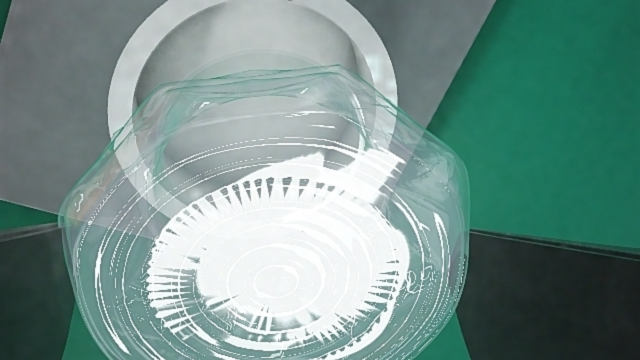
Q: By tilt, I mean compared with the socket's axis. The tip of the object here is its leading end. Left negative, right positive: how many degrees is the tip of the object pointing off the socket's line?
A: 5°
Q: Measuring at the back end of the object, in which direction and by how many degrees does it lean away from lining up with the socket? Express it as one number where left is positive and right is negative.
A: +5°
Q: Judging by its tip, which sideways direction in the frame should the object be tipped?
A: Left
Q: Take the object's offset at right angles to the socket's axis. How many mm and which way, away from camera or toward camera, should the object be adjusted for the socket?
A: 4.1 mm toward the camera.
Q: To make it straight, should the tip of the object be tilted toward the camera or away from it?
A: The tip should be tilted 4° away from the camera.
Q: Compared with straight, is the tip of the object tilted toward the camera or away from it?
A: The tip is tilted 4° toward the camera.
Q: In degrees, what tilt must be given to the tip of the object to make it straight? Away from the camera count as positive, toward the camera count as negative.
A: +4°
